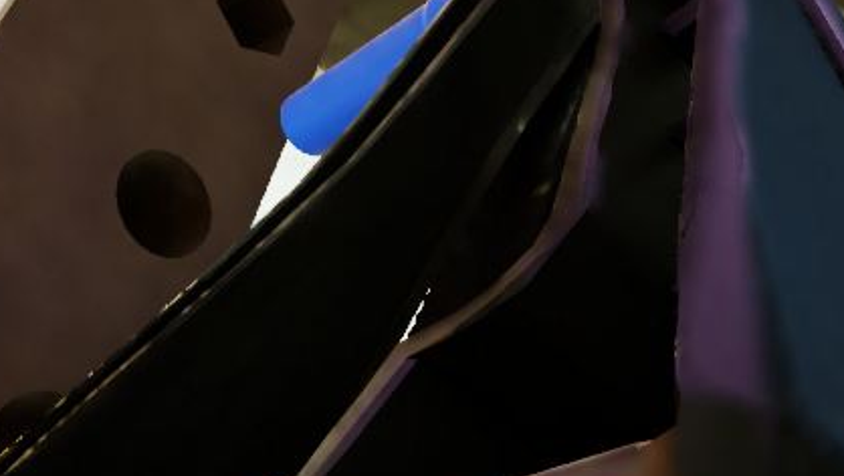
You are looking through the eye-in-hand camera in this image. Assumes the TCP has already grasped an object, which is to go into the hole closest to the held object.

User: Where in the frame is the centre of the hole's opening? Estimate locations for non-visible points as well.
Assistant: [165, 203]

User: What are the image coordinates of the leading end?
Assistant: [306, 126]

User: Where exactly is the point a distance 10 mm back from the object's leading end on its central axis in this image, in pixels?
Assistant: [375, 82]

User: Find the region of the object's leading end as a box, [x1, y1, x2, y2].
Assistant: [278, 95, 332, 158]

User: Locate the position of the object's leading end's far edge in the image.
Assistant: [327, 115]

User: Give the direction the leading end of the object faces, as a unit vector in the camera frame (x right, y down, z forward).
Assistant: [-0.68, 0.41, 0.61]

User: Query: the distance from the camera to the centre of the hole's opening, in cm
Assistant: 14.1 cm

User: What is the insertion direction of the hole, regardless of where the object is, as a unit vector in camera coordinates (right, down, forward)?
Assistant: [-0.71, 0.35, 0.61]

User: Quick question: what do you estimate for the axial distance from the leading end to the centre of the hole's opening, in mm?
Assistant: 21

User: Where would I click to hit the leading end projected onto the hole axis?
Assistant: [297, 136]

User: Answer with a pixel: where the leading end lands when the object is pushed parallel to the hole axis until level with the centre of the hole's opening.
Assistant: [173, 193]

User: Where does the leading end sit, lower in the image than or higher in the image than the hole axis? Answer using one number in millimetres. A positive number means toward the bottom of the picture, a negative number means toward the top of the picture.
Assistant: 0

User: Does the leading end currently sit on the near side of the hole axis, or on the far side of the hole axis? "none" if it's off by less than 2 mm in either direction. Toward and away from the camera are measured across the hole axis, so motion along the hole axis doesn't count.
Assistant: none

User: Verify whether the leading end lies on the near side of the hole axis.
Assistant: no

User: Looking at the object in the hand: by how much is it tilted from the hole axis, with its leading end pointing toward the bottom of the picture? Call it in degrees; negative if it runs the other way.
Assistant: 4

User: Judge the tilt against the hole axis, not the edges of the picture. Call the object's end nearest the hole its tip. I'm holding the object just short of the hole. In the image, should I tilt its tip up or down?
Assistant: Up

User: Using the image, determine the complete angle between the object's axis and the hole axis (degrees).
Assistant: 4
